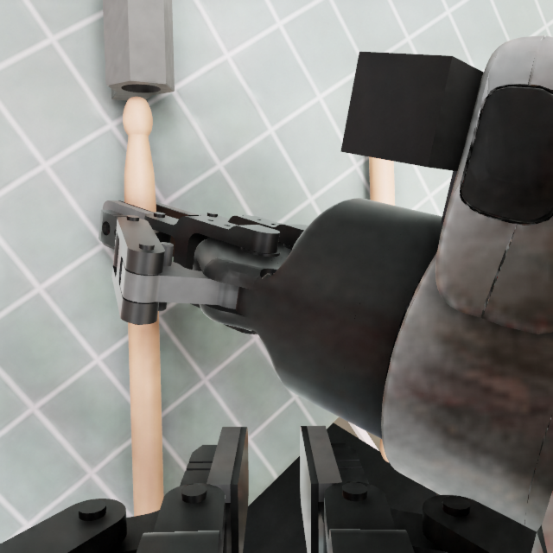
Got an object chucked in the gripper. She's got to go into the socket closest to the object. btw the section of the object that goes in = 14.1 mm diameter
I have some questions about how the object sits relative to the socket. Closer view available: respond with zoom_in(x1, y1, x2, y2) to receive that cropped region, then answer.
zoom_in(80, 50, 230, 200)
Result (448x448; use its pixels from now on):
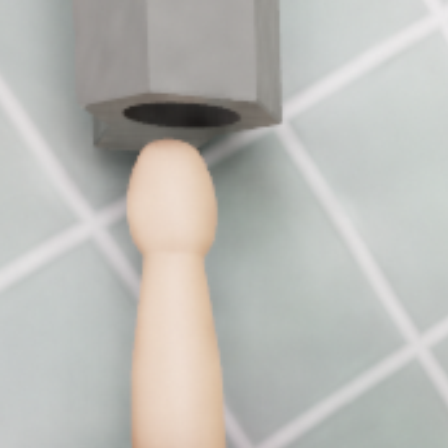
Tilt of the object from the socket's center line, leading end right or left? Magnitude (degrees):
0°
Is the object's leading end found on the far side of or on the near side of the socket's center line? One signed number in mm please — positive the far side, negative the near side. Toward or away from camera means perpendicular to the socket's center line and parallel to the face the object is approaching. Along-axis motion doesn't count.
2.3
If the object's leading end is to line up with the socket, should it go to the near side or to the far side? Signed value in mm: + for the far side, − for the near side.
-2.3
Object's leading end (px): (170,140)
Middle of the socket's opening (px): (182,115)
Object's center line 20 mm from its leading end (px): (173,269)
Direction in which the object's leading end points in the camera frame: [0.00, -0.99, -0.11]
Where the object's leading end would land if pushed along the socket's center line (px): (169,118)
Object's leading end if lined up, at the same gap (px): (183,138)
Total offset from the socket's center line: 3.0 mm
